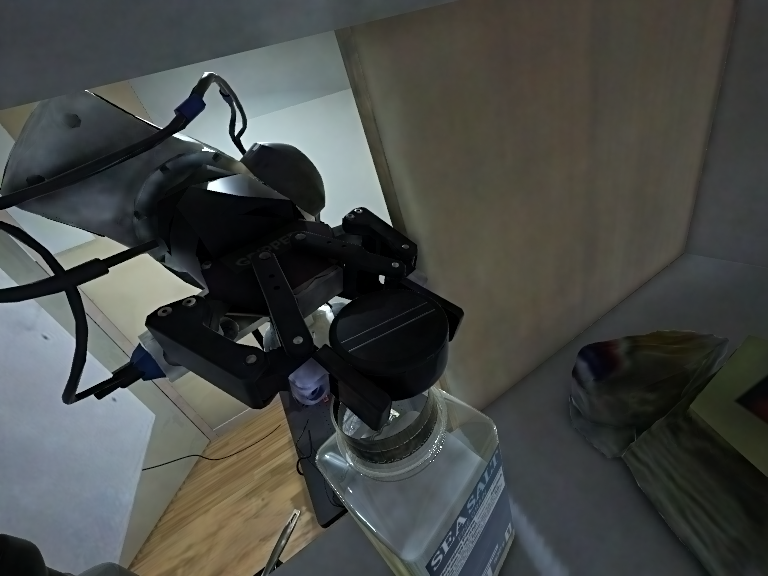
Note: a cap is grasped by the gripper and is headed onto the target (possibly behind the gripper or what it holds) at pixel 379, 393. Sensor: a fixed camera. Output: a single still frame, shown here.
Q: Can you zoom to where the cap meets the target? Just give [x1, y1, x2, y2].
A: [300, 240, 550, 490]
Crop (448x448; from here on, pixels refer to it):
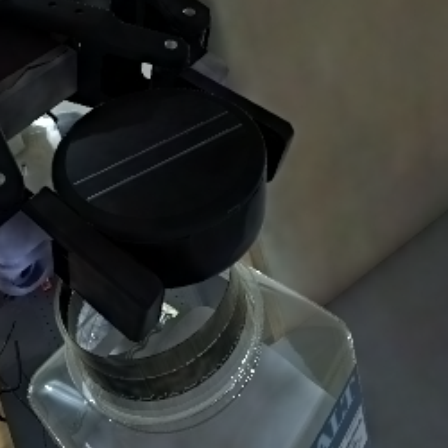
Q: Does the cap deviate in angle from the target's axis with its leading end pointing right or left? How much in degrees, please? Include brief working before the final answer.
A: Leading end at x=164, y=203
20 mm back along its center line: x=156, y=148
If it were straight, that would be at x=143, y=147
The difference has a component of 11.0 px right
At about 3.91 px/mm, that's 11.0 / 3.91 = 2.8 mm
Its top leans asin(2.8 / 20) = 8° that way, so its leading end points left
Final answer: left, 8 degrees
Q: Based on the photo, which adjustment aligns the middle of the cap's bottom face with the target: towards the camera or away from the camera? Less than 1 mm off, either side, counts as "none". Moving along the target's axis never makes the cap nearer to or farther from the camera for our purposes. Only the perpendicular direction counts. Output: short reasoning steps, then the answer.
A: Leading end at x=164, y=203, target at x=142, y=274
Gap along the axis ≈ 7.2 mm
Pushed straight on, it lands at x=171, y=222
Its miss has a component of 36.2 px away from the camera
Scale that way ≈ 2.71 px/mm
Offset = 36.2 / 2.71 = 13.4 mm
Final answer: towards
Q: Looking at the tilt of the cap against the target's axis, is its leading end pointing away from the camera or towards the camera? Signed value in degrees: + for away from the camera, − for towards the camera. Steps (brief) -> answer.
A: If it were straight, the cap would be seen about 49° from end-on
It's seen about 43° from end-on
Its top leans 49 - 43 = 6° towards the camera, so its leading end points away from the camera
Final answer: 6
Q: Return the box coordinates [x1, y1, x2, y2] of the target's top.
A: [53, 206, 235, 365]
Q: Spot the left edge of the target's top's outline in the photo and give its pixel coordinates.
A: x=53, y=314
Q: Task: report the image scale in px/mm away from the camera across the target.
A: 3.0
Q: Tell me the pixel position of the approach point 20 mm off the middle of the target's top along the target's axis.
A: x=118, y=219
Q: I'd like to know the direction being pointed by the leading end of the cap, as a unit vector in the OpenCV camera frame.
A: [0.12, 0.82, 0.56]
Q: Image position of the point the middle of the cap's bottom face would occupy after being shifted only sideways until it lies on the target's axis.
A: x=134, y=255
